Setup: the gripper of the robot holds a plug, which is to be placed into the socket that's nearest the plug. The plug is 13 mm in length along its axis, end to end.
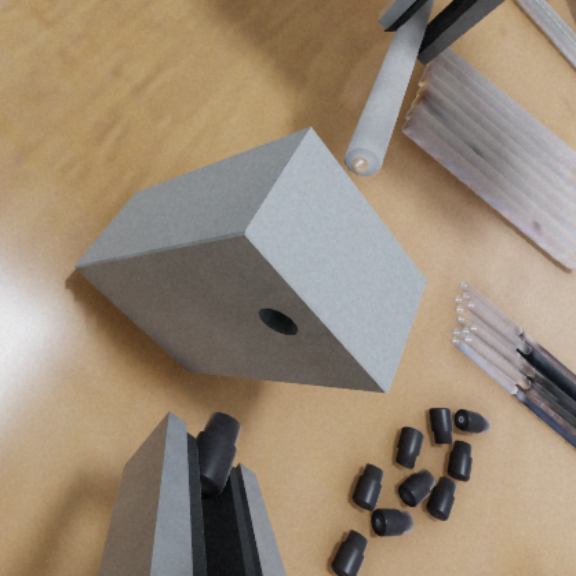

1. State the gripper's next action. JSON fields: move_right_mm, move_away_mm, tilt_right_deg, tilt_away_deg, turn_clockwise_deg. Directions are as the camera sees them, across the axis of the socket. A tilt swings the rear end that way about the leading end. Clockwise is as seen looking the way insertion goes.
{"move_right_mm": 0.1, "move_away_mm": -1.8, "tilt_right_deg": -5, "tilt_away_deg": 12, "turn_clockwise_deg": 0}
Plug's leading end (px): x=225, y=422
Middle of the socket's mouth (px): x=278, y=322
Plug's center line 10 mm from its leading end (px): x=205, y=472
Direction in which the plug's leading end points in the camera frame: [0.35, -0.59, 0.73]
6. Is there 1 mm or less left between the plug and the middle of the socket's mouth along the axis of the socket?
No
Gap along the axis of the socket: 23.0 mm
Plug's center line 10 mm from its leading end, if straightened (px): x=199, y=472
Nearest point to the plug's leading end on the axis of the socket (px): x=227, y=420
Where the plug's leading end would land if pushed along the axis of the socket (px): x=276, y=325
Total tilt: 13°
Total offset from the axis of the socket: 1.8 mm
